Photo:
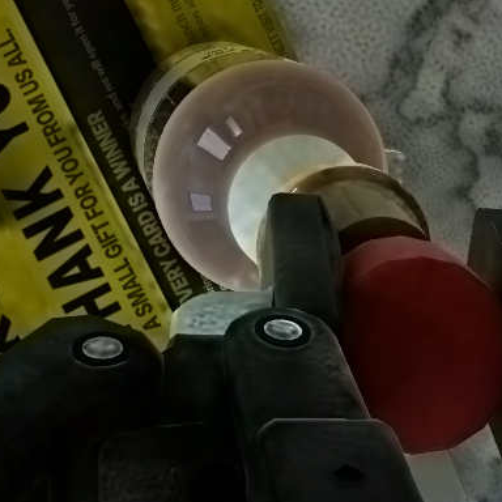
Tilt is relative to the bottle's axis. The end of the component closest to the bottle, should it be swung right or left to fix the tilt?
It should be swung left.
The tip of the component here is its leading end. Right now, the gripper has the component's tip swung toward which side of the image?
Right
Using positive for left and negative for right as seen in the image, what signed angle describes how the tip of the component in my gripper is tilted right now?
-6°
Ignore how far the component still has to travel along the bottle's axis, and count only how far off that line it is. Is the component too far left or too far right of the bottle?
right
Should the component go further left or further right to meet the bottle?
left
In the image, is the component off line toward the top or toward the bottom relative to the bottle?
Toward the bottom
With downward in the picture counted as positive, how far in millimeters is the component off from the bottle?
+4 mm
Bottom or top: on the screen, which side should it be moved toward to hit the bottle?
top
